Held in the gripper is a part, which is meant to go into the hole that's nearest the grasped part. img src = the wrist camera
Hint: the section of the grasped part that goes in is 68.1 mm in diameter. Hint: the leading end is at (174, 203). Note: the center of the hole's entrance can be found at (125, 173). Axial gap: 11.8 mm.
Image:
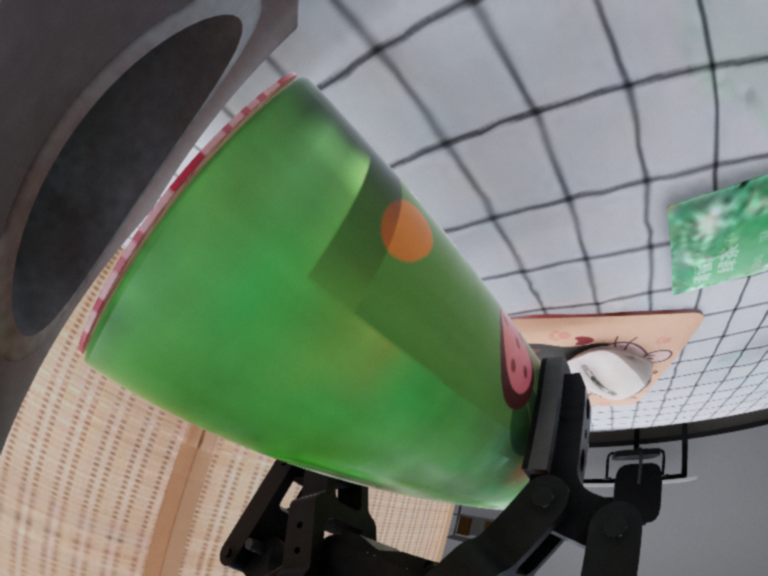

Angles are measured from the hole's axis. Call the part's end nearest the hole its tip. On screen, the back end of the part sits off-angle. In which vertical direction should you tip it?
Up
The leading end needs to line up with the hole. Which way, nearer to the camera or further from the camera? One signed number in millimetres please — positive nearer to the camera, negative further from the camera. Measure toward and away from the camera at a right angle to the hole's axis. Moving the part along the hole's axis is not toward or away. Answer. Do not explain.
0.8
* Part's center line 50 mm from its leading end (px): (346, 336)
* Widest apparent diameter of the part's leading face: 355 px
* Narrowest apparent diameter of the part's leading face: 32 px
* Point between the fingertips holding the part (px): (462, 378)
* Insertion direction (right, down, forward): [-0.66, -0.51, -0.55]
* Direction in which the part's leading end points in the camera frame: [-0.62, -0.56, -0.55]
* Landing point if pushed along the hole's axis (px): (129, 170)
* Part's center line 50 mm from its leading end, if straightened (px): (354, 325)
